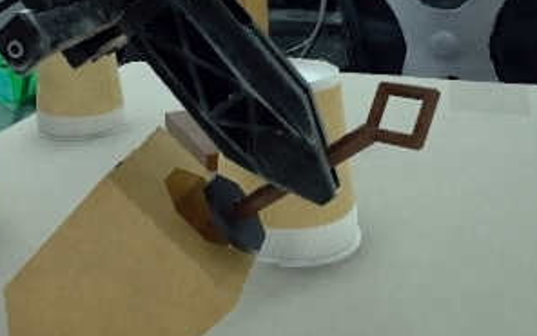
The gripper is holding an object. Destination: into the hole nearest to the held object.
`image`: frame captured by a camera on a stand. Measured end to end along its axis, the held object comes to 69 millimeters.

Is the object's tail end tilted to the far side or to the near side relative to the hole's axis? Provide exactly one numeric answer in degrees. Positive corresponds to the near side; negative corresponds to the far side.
-1

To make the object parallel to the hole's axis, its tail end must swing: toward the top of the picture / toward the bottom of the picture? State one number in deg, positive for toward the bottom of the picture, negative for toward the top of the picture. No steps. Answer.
-11

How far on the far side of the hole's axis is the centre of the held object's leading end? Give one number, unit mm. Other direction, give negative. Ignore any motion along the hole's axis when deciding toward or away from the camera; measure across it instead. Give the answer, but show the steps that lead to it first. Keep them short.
Leading end at (231, 216), hole at (204, 206)
Gap along the axis ≈ 7.6 mm
Pushed straight in, it lands at (215, 231)
Its miss has a component of 8.4 px to the near side
Scale that way ≈ 1.5 px/mm
Offset = 8.4 / 1.5 = 5.6 mm
Answer: -5.6
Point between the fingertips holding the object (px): (334, 196)
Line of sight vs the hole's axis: 62°
